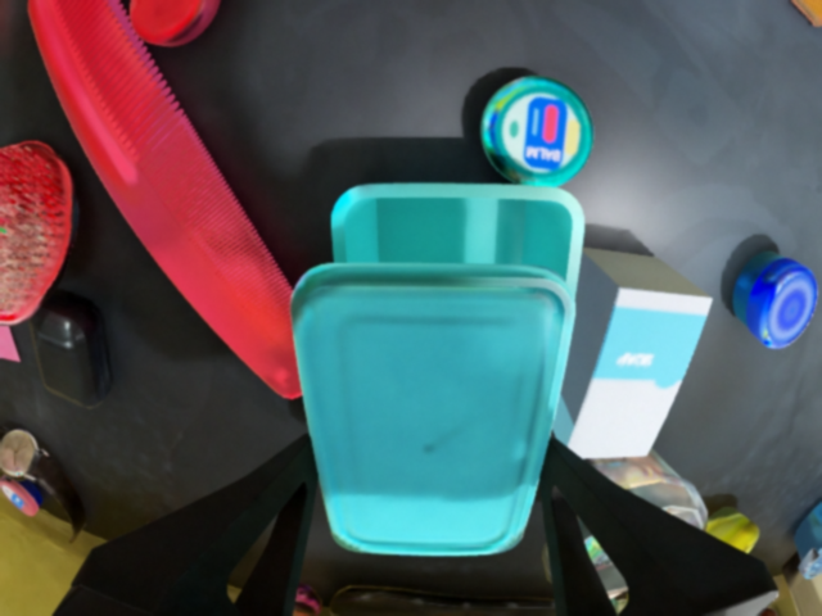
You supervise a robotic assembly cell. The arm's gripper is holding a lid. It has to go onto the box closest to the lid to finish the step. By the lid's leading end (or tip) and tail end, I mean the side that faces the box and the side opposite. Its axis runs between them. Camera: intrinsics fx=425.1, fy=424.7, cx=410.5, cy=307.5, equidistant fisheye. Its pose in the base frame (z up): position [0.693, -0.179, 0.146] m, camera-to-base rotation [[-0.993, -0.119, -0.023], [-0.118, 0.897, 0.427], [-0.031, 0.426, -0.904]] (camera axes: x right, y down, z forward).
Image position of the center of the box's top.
(455, 366)

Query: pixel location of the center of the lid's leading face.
(430, 440)

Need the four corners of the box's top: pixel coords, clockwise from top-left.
(327, 184), (590, 189), (536, 482), (357, 483)

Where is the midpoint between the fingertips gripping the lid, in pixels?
(430, 454)

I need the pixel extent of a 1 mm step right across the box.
3.3

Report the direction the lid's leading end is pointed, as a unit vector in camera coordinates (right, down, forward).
[0.03, -0.41, 0.91]

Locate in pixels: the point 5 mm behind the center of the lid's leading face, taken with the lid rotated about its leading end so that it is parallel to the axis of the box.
(430, 452)

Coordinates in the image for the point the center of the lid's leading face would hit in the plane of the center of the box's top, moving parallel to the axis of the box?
(429, 409)

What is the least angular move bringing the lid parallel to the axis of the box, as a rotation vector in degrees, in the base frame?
[-1, 0, 0]

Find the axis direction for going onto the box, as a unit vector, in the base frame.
[0.00, 0.00, -1.00]

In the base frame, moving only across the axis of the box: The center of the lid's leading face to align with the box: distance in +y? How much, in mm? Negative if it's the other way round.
-17.5

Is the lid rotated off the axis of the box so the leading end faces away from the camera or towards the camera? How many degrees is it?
1° away

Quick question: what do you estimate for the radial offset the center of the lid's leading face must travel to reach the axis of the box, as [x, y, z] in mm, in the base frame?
[-5.4, -17.5, 0.0]

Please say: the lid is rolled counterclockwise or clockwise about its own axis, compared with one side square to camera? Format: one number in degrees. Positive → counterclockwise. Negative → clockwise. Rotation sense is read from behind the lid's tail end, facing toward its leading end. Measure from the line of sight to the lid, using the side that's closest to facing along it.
-1

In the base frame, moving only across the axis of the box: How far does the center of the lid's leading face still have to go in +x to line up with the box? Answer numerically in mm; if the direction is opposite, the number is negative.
-5.4

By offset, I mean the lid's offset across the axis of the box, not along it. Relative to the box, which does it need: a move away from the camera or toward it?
toward

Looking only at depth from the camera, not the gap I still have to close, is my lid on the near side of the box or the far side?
It's on the far side.

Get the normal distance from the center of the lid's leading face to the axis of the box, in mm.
18.3
